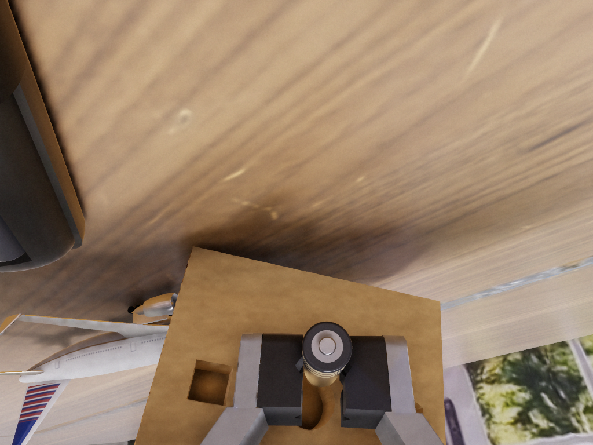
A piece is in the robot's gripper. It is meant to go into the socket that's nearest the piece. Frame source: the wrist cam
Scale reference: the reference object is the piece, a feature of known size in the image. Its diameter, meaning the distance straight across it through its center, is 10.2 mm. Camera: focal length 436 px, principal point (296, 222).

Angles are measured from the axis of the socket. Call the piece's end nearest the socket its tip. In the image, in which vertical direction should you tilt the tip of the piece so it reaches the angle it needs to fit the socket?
Down
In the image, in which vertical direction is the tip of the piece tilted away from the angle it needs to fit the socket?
Up
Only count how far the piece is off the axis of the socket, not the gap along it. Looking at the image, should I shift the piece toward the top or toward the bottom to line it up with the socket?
Shift it toward the bottom of the image.
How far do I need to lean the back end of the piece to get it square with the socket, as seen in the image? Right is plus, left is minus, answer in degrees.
14°
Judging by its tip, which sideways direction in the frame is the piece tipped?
Right
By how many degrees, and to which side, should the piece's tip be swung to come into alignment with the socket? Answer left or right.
14 degrees, left
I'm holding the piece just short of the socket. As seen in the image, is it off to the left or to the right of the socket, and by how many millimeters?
To the right, 1.2 mm
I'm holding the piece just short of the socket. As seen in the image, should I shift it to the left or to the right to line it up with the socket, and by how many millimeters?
To the left, 1.2 mm
